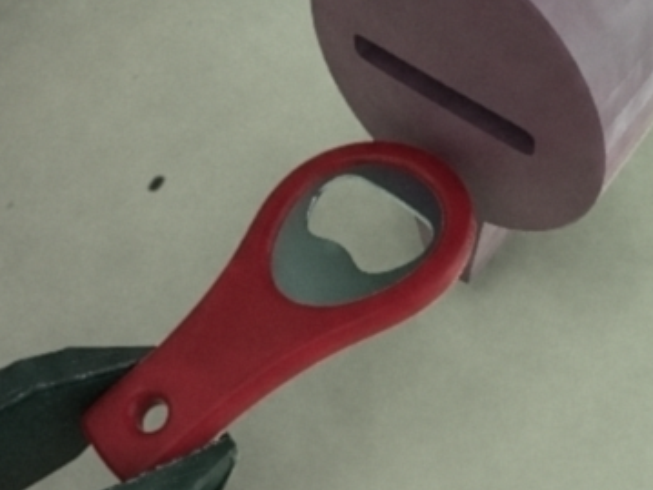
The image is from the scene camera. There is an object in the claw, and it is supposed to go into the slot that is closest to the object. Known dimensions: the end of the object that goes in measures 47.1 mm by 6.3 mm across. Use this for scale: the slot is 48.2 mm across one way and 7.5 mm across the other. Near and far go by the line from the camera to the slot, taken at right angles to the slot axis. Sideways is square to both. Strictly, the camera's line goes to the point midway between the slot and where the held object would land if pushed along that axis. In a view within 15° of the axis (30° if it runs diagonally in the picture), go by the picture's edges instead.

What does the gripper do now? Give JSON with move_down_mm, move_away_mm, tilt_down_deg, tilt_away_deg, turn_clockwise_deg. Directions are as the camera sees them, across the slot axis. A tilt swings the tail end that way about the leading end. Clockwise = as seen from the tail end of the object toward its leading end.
{"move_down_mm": -10.3, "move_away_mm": -19.0, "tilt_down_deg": 0, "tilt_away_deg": -2, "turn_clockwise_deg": 6}

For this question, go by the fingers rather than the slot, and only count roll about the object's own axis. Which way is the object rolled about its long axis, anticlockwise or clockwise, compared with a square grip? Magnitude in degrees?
anticlockwise, 6 deg
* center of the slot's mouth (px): (437, 92)
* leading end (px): (435, 159)
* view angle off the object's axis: 64 deg
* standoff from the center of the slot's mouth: 0.8 mm
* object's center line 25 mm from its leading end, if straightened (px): (360, 230)
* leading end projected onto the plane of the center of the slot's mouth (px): (437, 156)
